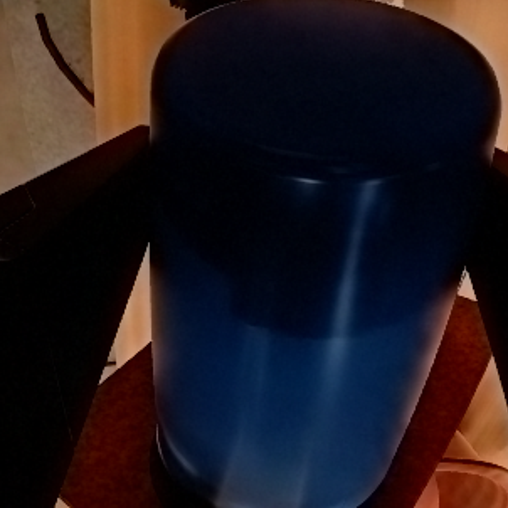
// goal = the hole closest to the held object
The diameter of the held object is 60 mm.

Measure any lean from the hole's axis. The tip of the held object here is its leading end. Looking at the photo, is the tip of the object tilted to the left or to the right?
To the left.
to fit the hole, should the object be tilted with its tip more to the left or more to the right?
right
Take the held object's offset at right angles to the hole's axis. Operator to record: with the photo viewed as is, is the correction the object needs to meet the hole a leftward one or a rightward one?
Leftward
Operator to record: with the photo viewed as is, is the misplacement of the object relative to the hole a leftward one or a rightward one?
Rightward
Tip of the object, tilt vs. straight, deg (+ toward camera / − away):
-3°
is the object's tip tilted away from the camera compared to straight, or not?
yes
